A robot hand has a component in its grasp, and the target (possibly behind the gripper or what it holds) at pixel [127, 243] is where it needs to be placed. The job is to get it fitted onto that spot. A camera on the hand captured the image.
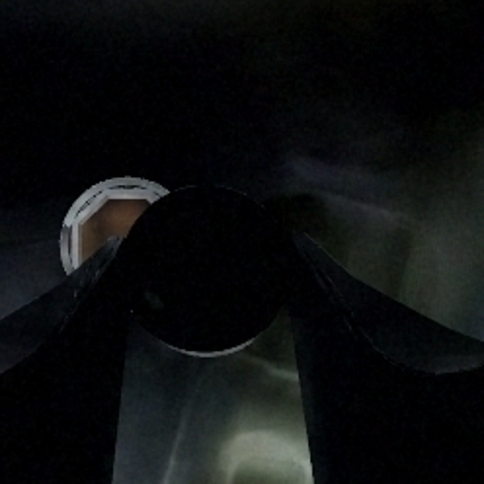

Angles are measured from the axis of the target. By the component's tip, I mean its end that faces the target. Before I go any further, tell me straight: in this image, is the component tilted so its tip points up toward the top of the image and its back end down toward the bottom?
No
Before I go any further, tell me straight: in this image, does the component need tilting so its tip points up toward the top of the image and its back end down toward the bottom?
Yes
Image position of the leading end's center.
[207, 279]
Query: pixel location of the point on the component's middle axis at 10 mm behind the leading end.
[206, 272]
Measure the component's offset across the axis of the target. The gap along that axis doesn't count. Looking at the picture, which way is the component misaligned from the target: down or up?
Down
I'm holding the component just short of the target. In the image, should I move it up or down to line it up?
up
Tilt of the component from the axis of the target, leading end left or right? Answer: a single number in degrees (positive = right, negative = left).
+8.7
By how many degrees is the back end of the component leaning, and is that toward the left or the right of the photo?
8.7°, toward the left.
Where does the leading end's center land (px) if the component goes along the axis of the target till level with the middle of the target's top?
[198, 275]
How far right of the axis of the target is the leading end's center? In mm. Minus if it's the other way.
+18.6
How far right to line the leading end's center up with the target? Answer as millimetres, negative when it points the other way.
-18.6
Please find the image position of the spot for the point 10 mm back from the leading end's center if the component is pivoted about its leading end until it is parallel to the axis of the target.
[213, 281]
